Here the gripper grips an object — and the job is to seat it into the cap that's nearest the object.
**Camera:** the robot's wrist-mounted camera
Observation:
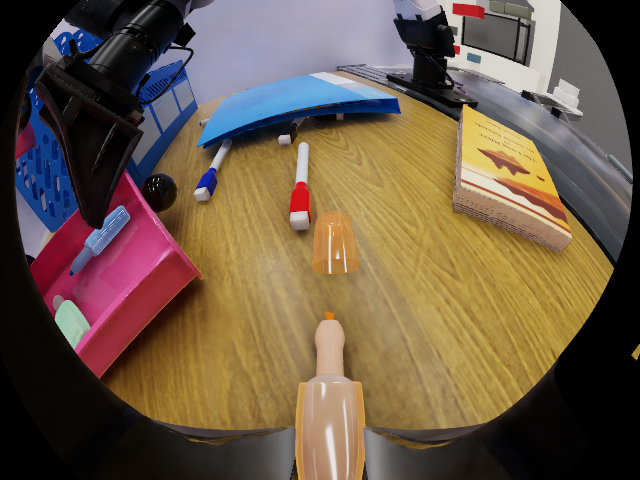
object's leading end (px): (329, 311)
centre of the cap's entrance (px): (335, 266)
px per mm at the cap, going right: 1.9
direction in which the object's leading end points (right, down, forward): [0.01, -0.76, 0.66]
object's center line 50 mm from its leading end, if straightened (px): (332, 421)
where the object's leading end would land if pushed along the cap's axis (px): (327, 264)
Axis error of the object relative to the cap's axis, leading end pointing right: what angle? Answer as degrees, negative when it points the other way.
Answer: +1
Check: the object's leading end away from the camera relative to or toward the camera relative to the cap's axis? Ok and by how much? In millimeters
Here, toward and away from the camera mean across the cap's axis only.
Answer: toward, 2.7 mm
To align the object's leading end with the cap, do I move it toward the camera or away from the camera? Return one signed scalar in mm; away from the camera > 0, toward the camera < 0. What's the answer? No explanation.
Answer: +2.7
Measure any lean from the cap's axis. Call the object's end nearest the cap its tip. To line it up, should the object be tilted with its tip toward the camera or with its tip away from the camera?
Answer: Tilt it 2° with its tip toward the camera.
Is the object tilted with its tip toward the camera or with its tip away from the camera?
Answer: It's tilted 2° with its tip away from the camera.
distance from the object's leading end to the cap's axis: 5.0 mm
